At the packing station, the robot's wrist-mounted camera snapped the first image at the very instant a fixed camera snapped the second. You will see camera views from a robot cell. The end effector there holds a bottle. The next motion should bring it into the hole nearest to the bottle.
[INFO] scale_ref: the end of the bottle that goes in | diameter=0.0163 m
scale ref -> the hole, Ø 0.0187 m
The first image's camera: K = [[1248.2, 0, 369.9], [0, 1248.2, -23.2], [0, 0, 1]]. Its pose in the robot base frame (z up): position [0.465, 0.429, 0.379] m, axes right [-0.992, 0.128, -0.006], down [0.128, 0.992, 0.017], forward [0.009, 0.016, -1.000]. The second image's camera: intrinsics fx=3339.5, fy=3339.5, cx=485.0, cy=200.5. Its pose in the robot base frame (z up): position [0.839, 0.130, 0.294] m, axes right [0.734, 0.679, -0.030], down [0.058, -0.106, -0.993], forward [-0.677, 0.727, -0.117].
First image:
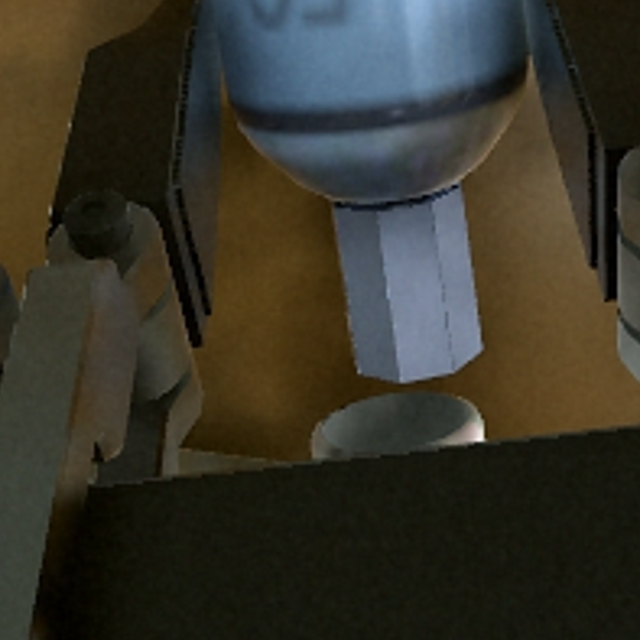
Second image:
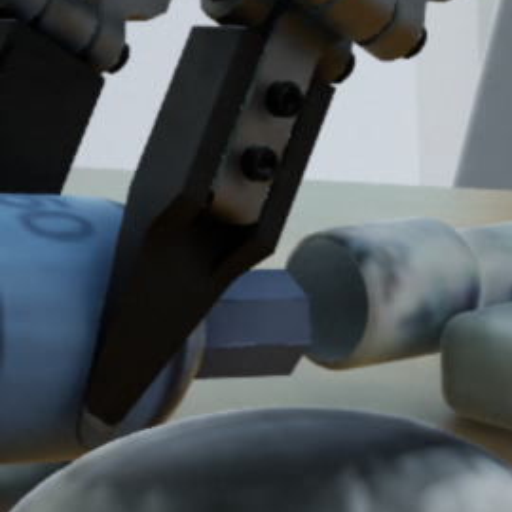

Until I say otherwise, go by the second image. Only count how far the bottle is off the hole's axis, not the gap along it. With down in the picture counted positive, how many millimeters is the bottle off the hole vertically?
2 mm
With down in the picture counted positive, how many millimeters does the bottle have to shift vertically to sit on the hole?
-2 mm
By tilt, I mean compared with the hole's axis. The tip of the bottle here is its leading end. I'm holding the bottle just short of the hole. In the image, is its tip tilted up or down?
Down
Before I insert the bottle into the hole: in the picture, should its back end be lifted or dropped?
Dropped
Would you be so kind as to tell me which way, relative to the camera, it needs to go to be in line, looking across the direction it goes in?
Toward the camera
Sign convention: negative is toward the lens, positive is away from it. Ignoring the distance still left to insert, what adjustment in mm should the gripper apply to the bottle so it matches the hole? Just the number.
-4
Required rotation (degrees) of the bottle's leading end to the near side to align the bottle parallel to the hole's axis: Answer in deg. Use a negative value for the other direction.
2
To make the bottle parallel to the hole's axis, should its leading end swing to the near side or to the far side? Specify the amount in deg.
2 degrees to the near side
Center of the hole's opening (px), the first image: x=395, y=420
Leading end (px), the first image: x=416, y=351
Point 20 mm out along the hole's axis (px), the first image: x=375, y=267
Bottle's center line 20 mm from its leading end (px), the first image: x=396, y=205
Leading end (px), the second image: x=272, y=323
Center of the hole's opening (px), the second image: x=324, y=300
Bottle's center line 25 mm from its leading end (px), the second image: x=152, y=326
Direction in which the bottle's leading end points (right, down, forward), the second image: [0.67, 0.01, 0.74]
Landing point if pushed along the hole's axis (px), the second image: x=308, y=317
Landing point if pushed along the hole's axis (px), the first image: x=423, y=408
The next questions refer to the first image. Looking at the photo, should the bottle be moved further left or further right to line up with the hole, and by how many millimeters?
Further left, 4 mm
